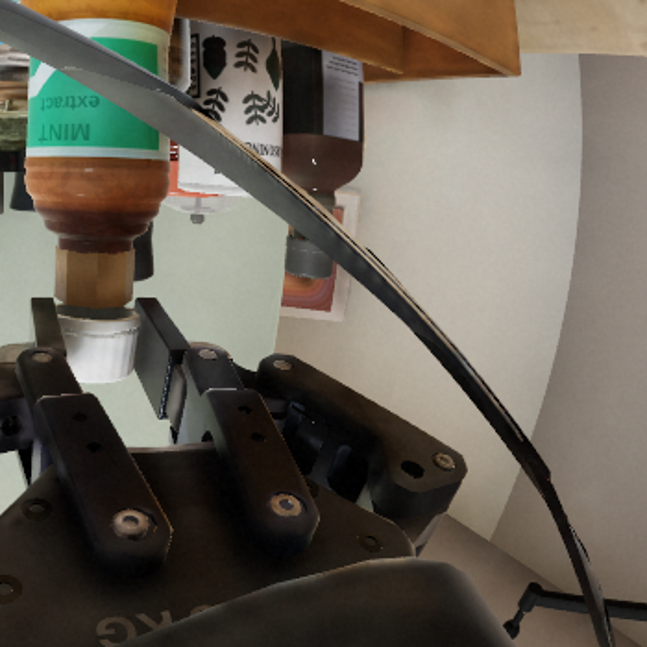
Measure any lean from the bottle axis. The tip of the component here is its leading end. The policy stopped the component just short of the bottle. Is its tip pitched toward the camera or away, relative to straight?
Its tip is pitched away from the camera.
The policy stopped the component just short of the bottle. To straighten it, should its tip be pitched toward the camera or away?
Its tip should be pitched toward the camera.
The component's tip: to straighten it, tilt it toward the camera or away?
Toward, by 4°.
